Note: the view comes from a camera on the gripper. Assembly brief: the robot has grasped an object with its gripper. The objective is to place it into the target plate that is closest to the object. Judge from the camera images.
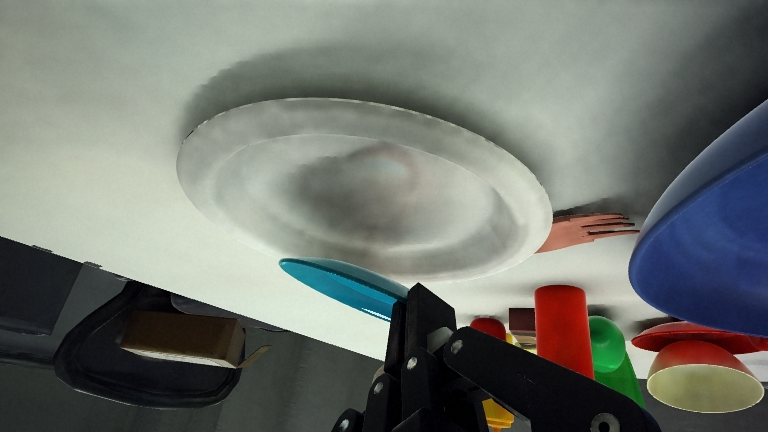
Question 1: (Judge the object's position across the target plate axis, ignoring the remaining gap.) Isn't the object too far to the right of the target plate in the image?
Yes

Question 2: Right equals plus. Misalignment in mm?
10.3 mm

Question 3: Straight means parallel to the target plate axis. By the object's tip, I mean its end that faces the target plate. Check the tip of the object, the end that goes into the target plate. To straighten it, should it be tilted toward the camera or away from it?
Away from it

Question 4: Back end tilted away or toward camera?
away

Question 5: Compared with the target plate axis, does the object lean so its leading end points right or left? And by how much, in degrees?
right, 14 degrees

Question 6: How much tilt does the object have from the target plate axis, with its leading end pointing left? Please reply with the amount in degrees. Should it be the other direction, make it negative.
-14

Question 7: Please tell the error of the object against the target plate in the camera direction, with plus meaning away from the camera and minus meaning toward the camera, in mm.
+19.7 mm

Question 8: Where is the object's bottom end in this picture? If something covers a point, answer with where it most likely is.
[373, 284]

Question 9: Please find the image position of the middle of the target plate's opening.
[361, 229]

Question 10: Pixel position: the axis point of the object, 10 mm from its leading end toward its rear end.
[366, 302]

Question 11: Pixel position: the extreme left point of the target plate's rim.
[215, 206]

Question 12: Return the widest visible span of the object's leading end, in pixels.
133 px

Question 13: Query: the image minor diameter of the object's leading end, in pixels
23 px

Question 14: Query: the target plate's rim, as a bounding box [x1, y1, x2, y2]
[208, 135, 515, 278]

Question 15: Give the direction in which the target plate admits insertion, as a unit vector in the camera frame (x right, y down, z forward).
[0.13, -0.88, 0.45]

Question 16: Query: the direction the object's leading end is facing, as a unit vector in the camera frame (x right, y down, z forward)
[0.37, -0.87, 0.34]

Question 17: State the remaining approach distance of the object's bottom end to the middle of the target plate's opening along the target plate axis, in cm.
2.14 cm

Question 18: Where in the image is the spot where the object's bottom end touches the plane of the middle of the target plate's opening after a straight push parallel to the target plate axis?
[378, 246]

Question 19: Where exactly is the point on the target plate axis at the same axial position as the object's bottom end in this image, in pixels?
[354, 269]
